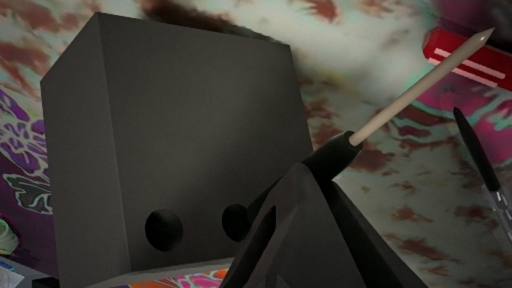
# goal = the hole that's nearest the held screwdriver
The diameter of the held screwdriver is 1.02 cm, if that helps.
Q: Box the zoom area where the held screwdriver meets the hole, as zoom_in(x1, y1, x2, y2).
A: zoom_in(180, 170, 280, 270)
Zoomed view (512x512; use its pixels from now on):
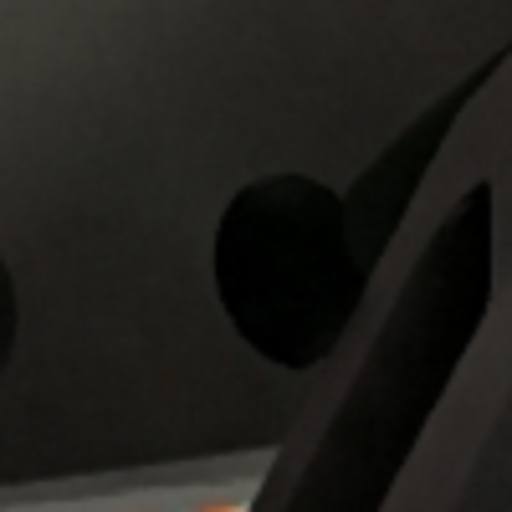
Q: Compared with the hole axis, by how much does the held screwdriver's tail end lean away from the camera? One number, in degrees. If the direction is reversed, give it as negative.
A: -3
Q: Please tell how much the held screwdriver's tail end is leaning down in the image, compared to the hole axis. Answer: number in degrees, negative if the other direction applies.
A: -12
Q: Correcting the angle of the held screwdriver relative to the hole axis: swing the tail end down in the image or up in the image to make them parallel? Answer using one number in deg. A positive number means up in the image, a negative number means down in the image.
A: -12
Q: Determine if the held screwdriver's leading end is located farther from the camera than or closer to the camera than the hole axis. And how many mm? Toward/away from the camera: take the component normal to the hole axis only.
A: Closer, 1.7 mm
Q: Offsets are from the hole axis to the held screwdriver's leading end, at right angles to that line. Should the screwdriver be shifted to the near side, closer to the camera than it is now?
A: No
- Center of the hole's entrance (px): (297, 270)
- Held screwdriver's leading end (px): (394, 248)
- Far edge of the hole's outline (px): (371, 244)
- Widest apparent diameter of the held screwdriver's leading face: 142 px
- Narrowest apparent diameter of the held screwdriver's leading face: 110 px
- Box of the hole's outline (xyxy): [215, 173, 376, 370]
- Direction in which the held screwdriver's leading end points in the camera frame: [-0.48, 0.49, 0.73]
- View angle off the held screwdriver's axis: 38°
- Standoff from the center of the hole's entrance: 12.0 mm
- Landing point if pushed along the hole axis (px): (280, 288)
